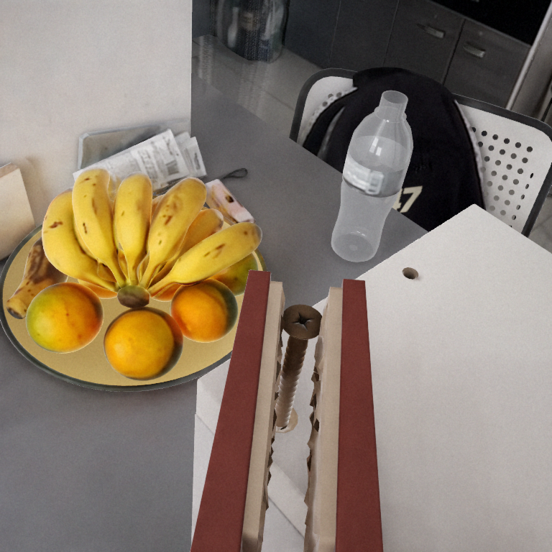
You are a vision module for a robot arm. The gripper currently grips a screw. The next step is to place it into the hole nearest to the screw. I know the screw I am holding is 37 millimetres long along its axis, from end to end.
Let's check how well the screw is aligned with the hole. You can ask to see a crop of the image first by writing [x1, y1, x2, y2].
[190, 320, 410, 540]
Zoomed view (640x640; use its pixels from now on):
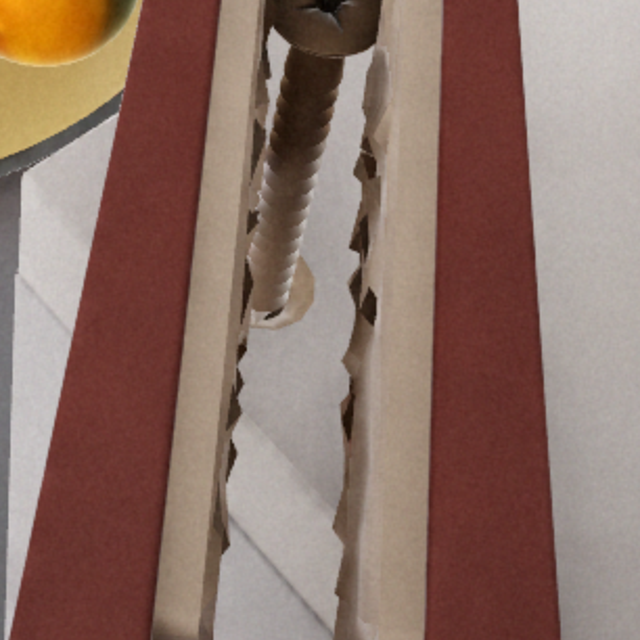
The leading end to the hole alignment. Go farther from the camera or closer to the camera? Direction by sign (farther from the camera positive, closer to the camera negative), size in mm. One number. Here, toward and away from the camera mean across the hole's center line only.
6
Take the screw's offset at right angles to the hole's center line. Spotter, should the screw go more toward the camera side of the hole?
No
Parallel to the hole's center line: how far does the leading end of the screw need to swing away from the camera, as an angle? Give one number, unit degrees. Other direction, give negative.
0
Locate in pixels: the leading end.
(255, 324)
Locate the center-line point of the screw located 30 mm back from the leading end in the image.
(313, 71)
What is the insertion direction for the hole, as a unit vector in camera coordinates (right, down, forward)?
[-0.11, 0.69, 0.71]
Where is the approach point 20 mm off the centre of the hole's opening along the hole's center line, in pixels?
(299, 130)
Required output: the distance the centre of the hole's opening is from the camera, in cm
13.8 cm
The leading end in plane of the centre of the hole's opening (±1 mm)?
no
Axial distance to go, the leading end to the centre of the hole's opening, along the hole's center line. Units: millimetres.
5 mm
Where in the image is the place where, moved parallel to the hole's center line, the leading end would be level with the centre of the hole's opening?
(248, 356)
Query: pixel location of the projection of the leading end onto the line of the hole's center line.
(272, 252)
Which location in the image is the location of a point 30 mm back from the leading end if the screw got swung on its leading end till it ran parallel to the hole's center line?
(312, 70)
